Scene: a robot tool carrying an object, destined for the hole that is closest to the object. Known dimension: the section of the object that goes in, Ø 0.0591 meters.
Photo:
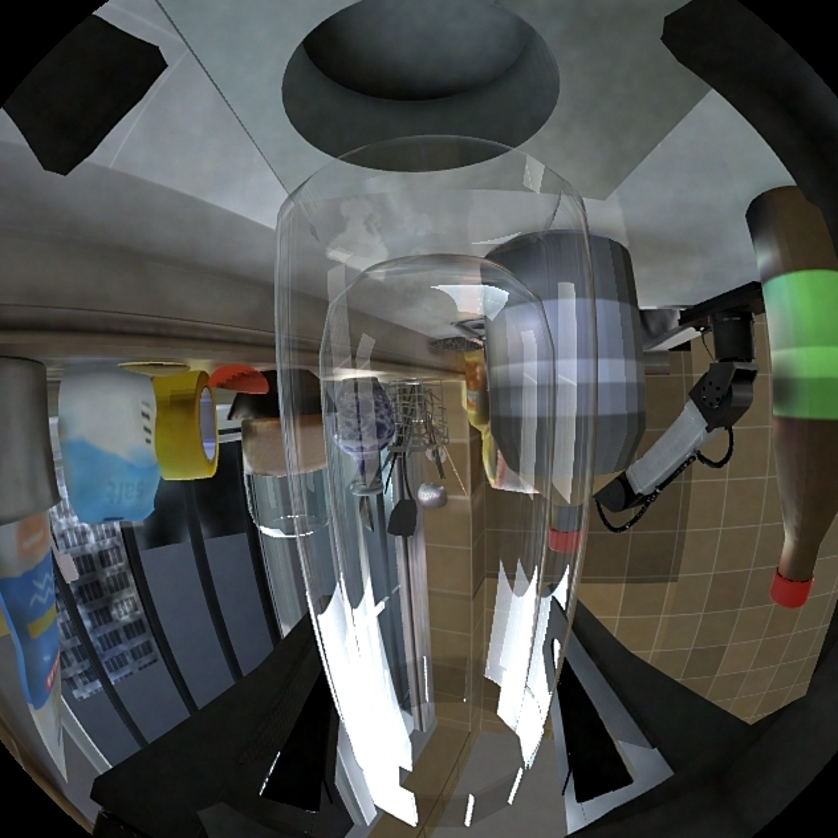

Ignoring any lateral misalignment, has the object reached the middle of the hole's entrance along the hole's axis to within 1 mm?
no
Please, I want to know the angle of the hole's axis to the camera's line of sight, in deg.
43
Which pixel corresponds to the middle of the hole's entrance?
[422, 100]
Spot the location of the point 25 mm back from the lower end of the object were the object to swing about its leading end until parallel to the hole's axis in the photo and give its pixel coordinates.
[438, 325]
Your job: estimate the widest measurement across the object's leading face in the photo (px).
274
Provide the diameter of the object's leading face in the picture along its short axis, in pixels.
118
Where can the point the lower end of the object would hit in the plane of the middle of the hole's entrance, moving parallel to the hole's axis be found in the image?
[422, 108]
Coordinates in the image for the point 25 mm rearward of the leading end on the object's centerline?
[435, 327]
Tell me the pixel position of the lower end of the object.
[430, 207]
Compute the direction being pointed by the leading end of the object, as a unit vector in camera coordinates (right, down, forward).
[-0.04, -0.99, -0.16]
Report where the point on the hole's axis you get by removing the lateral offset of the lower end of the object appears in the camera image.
[430, 200]
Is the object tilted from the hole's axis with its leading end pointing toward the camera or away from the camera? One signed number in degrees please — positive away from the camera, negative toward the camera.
-5
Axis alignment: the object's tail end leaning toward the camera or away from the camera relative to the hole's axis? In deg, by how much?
5° away
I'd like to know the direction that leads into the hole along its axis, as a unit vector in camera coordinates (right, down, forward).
[-0.05, -1.00, -0.07]
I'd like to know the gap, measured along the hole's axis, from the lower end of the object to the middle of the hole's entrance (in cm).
2.97
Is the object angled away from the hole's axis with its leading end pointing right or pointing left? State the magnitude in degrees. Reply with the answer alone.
1° right
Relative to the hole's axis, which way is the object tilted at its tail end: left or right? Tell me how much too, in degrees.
1° left
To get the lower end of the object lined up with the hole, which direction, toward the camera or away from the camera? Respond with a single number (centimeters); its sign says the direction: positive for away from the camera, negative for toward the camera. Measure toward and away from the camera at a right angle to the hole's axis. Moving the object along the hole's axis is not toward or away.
-0.27
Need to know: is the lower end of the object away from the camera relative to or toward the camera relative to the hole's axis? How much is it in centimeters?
0.27 cm away
